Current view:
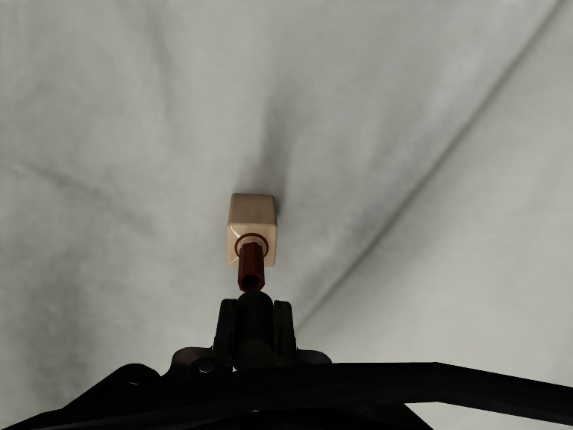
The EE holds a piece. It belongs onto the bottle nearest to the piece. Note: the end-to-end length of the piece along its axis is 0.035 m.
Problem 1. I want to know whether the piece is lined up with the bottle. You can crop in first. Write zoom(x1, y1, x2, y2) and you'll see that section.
zoom(180, 250, 330, 400)
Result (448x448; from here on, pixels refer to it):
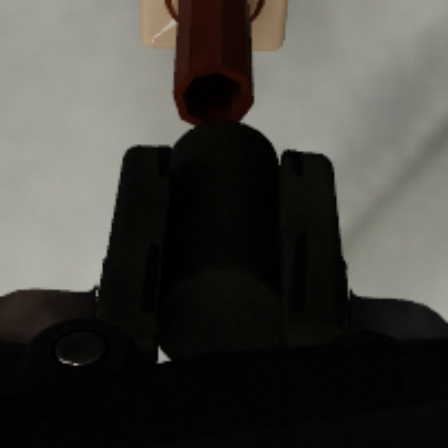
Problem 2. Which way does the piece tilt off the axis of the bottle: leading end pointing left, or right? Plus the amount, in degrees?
0°
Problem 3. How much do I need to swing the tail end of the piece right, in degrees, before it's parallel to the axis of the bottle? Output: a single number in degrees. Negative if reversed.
0
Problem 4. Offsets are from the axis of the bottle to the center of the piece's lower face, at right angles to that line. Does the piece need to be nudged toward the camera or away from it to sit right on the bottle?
Toward it
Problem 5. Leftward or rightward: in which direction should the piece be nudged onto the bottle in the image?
Leftward
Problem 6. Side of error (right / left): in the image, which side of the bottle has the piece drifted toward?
Right
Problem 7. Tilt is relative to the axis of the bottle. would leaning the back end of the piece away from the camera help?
yes
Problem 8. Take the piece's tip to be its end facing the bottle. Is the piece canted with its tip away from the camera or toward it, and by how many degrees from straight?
Tip away from the camera, 6°
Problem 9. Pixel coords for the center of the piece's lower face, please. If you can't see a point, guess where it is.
[223, 168]
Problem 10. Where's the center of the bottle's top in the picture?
[213, 98]
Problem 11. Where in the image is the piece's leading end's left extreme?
[166, 169]
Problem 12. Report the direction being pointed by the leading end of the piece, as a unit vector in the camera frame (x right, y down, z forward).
[-0.07, -0.35, 0.94]
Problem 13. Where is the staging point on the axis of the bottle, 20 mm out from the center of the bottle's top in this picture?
[212, 181]
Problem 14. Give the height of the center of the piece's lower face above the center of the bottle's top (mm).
11
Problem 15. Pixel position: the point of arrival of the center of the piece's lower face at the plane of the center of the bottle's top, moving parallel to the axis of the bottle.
[223, 122]
